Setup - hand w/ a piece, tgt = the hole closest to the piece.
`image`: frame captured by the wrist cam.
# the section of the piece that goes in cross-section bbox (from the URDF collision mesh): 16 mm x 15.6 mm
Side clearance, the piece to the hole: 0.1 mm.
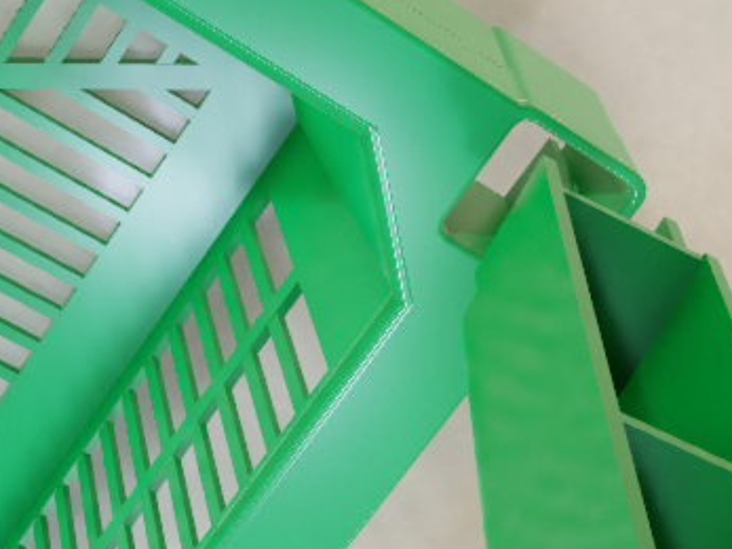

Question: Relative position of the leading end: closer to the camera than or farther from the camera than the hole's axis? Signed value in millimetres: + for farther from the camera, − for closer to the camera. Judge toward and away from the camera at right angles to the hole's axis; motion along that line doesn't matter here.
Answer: -3

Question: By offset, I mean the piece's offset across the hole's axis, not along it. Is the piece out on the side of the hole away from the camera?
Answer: No

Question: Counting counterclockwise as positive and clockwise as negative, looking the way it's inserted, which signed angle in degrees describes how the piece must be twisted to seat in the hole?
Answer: -7.2°

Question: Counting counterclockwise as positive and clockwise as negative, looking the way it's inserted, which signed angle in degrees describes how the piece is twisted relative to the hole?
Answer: 7.2°

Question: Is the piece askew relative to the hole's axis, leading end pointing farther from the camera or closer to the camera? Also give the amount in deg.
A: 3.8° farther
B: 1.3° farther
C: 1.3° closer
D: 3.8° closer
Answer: A

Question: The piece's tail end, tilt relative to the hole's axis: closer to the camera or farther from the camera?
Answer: Closer

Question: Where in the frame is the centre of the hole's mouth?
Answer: [538, 211]

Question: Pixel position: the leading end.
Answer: [571, 251]

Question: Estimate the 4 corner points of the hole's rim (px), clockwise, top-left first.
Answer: [522, 115], [639, 191], [552, 302], [435, 231]

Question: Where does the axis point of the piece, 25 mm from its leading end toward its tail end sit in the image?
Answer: [599, 361]

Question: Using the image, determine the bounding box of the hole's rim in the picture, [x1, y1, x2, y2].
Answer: [435, 115, 639, 302]

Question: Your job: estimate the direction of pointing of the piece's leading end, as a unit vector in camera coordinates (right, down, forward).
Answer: [-0.10, -0.47, 0.87]

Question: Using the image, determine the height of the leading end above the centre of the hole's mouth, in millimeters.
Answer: 17

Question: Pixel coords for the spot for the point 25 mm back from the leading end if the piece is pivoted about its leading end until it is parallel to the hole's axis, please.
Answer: [619, 371]

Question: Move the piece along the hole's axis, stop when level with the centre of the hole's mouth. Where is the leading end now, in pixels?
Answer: [545, 184]
